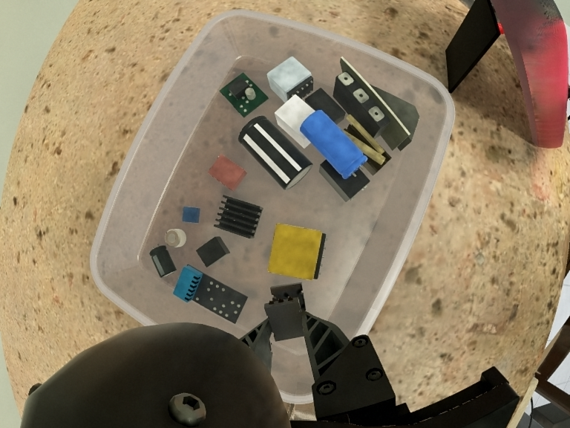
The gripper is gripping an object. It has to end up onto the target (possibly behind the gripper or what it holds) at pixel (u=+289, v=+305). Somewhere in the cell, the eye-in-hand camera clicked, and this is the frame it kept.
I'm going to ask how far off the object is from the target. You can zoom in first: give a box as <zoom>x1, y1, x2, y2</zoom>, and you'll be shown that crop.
<zoom>240, 260, 340, 360</zoom>
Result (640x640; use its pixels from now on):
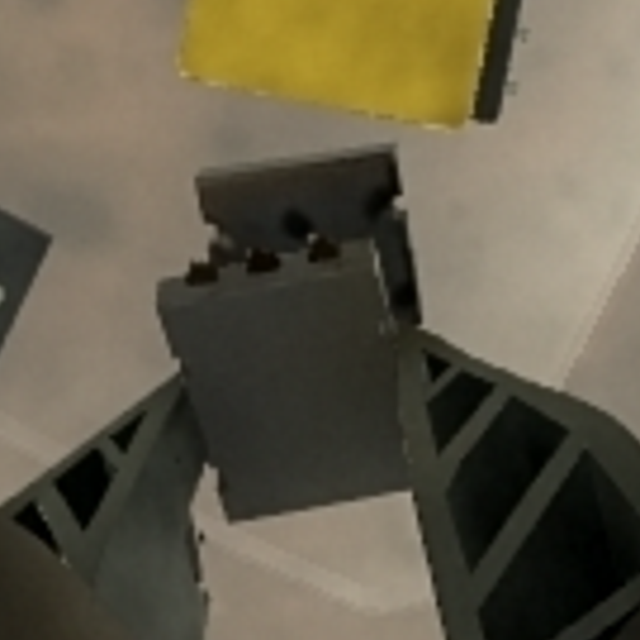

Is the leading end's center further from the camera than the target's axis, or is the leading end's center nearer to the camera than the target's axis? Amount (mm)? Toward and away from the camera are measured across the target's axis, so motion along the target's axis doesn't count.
further, 5.3 mm

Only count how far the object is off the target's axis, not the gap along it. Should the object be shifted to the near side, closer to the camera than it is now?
Yes

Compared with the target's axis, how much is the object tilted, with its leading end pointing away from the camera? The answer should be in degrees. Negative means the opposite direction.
-14

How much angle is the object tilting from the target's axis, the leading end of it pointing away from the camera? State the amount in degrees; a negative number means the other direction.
-14

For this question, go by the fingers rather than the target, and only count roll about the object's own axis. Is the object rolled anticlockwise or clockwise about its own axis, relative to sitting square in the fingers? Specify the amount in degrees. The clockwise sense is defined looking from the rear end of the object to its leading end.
clockwise, 2°

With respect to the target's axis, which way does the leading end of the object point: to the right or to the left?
left

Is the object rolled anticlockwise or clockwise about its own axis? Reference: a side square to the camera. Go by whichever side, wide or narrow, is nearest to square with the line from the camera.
anticlockwise

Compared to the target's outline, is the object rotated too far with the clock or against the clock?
against

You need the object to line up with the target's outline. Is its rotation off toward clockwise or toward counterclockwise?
It's off toward counterclockwise.
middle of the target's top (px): (315, 292)
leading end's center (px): (297, 371)
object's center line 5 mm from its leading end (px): (298, 402)
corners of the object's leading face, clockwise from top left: (158, 278), (372, 234), (429, 455), (229, 494)
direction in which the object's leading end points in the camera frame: [0.00, -0.21, 0.98]
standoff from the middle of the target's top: 8.6 mm
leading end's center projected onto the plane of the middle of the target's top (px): (304, 343)
